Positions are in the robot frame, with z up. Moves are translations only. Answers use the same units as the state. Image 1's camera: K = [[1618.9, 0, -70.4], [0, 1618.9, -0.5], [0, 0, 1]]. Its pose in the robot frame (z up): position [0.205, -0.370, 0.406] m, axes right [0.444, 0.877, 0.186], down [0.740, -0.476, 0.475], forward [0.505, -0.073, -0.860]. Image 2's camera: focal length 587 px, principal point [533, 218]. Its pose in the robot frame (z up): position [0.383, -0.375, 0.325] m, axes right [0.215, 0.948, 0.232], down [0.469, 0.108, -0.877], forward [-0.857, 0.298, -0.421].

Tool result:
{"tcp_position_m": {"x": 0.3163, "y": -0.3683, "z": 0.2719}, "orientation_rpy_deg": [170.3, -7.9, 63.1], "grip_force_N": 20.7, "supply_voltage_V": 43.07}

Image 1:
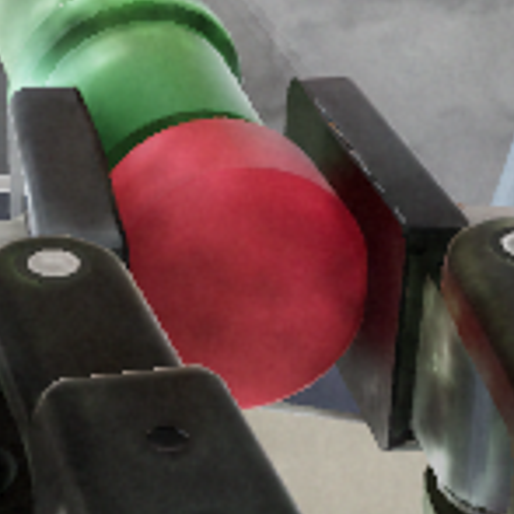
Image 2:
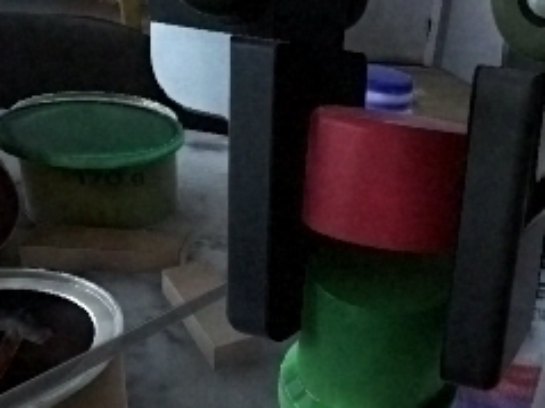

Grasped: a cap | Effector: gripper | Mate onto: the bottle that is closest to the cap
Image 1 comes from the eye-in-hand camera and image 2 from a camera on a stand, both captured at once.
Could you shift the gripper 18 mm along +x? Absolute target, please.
{"x": 0.3343, "y": -0.3683, "z": 0.2719}
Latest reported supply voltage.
43.07 V
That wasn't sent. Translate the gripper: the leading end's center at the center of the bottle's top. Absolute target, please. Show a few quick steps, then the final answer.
Now at {"x": 0.3163, "y": -0.3683, "z": 0.2719}
Move by {"x": 0.0001, "y": -0.0004, "z": -0.0062}
x: 0.3163 + 0.0001 = 0.3164
y: -0.3683 - 0.0004 = -0.3687
z: 0.2719 - 0.0062 = 0.2657
Answer: {"x": 0.3164, "y": -0.3687, "z": 0.2657}
